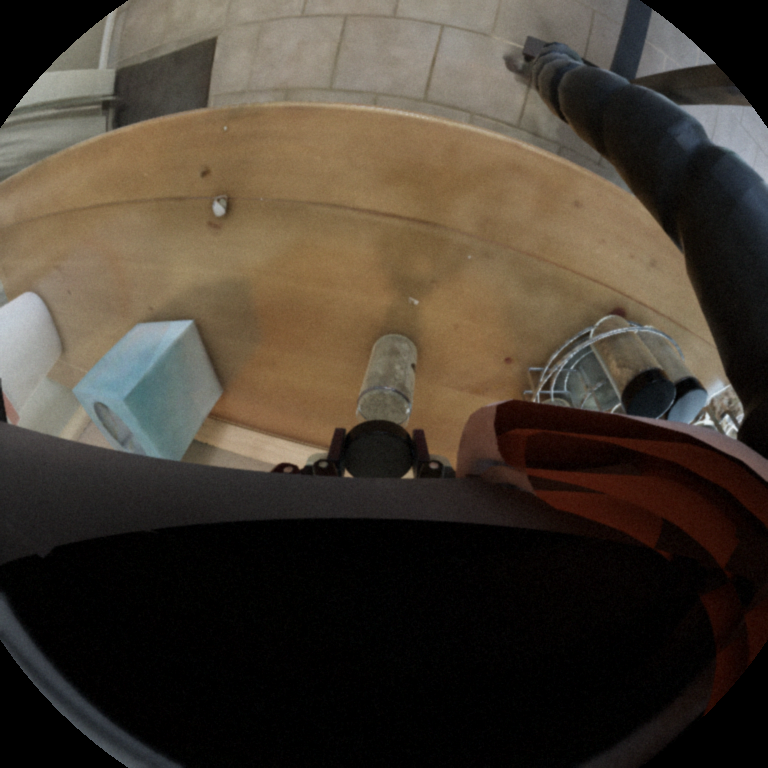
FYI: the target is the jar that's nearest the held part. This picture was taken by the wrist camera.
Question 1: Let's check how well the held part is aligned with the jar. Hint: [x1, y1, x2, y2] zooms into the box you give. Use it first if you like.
[300, 330, 460, 490]
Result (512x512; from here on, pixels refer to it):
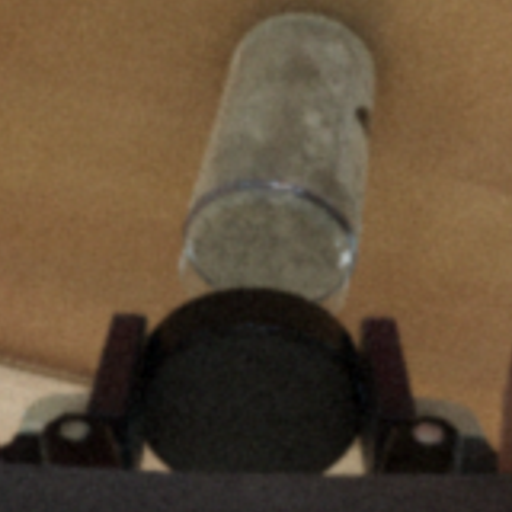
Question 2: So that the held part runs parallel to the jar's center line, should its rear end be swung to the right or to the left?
left
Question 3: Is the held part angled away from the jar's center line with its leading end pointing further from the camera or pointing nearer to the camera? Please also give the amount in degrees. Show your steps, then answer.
If it were straight, the held part would be seen about 53° from end-on
It's seen about 41° from end-on
Its rear end leans 53 - 41 = 12° nearer to the camera, so its leading end points further from the camera
Answer: further, 12 degrees
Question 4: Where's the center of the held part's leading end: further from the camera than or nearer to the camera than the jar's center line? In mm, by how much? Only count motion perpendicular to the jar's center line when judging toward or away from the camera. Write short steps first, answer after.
Leading end at (249, 375), jar at (262, 282)
Gap along the axis ≈ 37.6 mm
Pushed straight on, it lands at (275, 245)
Its miss has a component of 39.0 px nearer to the camera
Scale that way ≈ 2.98 px/mm
Offset = 39.0 / 2.98 = 13.1 mm
Answer: nearer, 13.1 mm
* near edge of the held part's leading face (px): (264, 286)
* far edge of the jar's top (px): (252, 336)
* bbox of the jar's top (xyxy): [179, 220, 347, 337]
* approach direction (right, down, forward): [0.14, -0.65, 0.75]
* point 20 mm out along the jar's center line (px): (249, 347)
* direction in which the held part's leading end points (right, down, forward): [-0.02, -0.49, 0.87]
